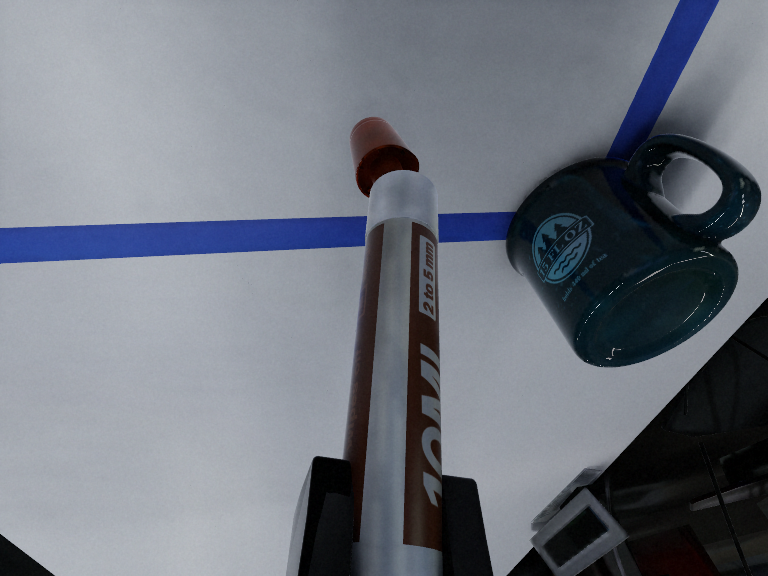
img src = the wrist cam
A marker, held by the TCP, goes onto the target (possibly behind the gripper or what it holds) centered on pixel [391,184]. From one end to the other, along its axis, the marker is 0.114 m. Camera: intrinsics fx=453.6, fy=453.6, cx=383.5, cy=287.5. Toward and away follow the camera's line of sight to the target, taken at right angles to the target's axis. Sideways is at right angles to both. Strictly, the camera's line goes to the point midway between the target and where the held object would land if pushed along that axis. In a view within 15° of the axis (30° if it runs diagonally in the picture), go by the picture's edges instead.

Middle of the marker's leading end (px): (403, 196)
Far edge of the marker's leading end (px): (414, 219)
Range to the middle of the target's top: 13.0 cm
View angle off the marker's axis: 42°

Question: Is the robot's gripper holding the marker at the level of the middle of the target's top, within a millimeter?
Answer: No
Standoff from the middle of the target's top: 9.6 mm
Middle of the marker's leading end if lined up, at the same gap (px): (399, 203)
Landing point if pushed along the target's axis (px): (395, 177)
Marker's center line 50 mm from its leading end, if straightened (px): (468, 342)

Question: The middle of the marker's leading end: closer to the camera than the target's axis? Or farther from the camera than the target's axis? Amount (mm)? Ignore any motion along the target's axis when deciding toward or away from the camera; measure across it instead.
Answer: Closer, 1.4 mm

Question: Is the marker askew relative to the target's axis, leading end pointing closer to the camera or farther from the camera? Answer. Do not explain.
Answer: Closer

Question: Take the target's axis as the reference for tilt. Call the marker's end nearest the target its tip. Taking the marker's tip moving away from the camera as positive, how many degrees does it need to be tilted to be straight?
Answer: 3°

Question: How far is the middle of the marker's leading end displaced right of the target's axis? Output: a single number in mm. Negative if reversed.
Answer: 1.8

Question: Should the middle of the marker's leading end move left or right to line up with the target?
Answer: Left

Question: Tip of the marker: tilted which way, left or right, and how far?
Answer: 18° to the right
